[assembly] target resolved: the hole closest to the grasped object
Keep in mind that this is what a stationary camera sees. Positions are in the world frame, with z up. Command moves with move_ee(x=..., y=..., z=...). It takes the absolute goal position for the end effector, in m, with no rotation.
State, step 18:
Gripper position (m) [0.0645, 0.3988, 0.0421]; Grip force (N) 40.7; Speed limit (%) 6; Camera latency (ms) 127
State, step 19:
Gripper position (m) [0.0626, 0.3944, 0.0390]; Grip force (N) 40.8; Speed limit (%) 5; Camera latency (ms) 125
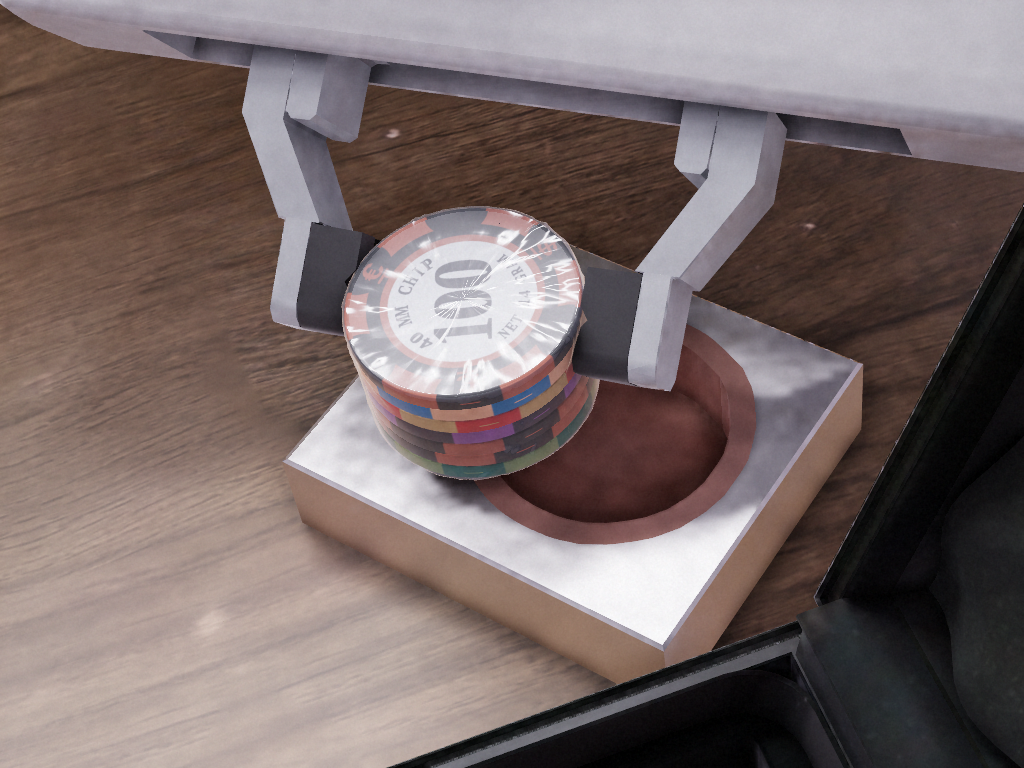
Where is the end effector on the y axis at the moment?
0.3944 m

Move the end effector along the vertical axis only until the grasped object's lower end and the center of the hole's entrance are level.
move_ee(x=0.0626, y=0.3944, z=0.0303)

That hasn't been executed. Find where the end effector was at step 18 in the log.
[0.0645, 0.3988, 0.0421]
